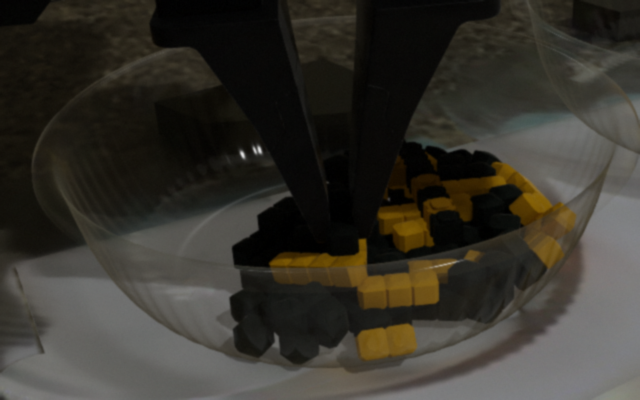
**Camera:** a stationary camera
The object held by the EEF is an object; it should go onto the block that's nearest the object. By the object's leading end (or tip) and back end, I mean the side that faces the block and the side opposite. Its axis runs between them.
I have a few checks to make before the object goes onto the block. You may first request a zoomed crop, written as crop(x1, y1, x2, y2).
crop(280, 170, 400, 290)
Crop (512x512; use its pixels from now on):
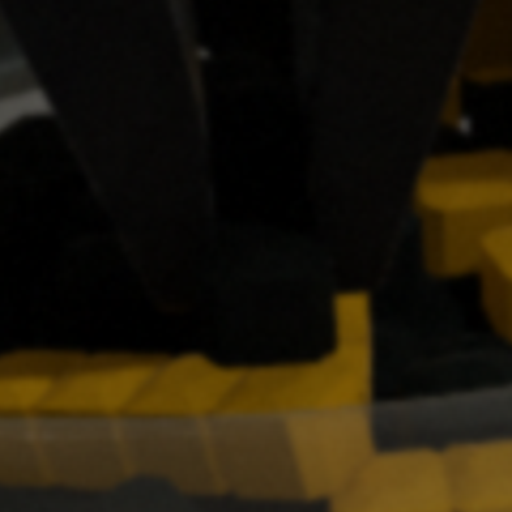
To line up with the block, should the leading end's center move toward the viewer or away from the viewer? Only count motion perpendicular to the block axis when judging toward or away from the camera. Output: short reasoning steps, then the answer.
Leading end at [267, 261], block at [308, 328]
Gap along the axis ≈ 7.0 mm
Pushed straight on, it lands at [273, 353]
Its miss has a component of 22.6 px toward the viewer
Scale that way ≈ 8.12 px/mm
Offset = 22.6 / 8.12 = 2.8 mm
Answer: Away
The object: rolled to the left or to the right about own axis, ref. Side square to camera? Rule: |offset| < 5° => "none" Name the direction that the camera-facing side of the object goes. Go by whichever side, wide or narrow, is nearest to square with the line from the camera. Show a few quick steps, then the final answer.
Across its leading end, its midline runs from [201, 265] to [332, 256]
Square to the camera, that would run from [201, 266] to [332, 255]
So it's rolled about 1° to the left
Answer: none
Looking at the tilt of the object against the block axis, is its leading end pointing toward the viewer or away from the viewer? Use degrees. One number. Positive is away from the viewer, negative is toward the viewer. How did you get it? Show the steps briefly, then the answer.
Leading end at [267, 261]
10 mm back along its center line: [256, 130]
If it were straight, that would be at [257, 125]
The difference has a component of 5.2 px toward the viewer
At about 7.74 px/mm, that's 5.2 / 7.74 = 0.7 mm
Its back end leans asin(0.7 / 10) = 4° that way, so its leading end points away from the viewer
Answer: 4
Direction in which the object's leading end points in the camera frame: [0.08, 0.84, 0.54]
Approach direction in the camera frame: [0.07, 0.87, 0.49]
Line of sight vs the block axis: 58°
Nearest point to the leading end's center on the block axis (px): [302, 236]
